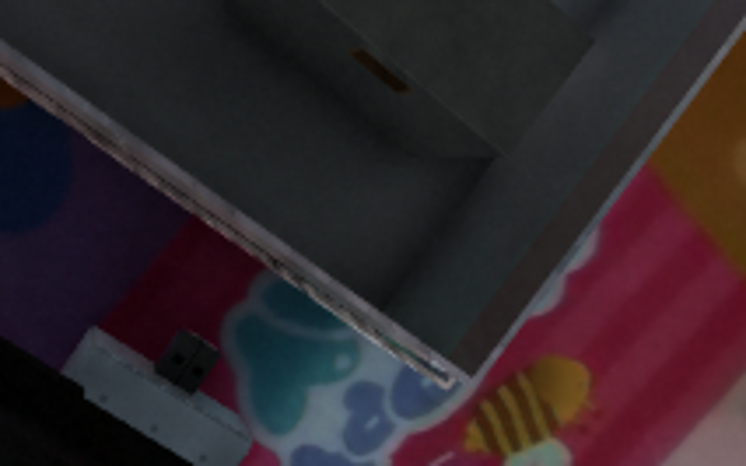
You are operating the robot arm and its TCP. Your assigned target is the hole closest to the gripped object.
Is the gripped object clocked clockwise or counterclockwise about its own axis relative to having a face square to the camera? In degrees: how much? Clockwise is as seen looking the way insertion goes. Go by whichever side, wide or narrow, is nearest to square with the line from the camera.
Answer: Can't tell exactly from this view: probably between 23° clockwise and 12° counterclockwise. A closer look or another angle would help.

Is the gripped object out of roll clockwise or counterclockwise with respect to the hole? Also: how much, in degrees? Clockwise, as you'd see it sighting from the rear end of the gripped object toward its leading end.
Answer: Can't tell exactly from this view: somewhere between 9° clockwise and 26° counterclockwise. A closer look or another angle would help.

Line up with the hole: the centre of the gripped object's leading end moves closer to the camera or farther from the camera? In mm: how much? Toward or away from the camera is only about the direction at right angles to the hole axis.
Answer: Hard to tell from this view: probably between 7.0 mm closer and 4.0 mm farther. I'd look again from closer, or from another side.

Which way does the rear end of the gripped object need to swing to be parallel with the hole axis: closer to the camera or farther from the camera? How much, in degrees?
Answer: closer, 1°

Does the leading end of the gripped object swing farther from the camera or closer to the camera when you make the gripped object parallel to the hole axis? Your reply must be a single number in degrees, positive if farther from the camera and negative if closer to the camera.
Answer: 1
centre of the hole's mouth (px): (380, 71)
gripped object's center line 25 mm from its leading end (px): (145, 420)
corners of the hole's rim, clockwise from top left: (350, 54), (363, 49), (410, 88), (395, 91)
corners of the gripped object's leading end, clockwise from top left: (181, 325), (218, 348), (222, 354), (184, 330)
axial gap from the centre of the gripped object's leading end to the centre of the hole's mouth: 79.1 mm
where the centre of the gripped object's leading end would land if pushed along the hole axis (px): (393, 77)
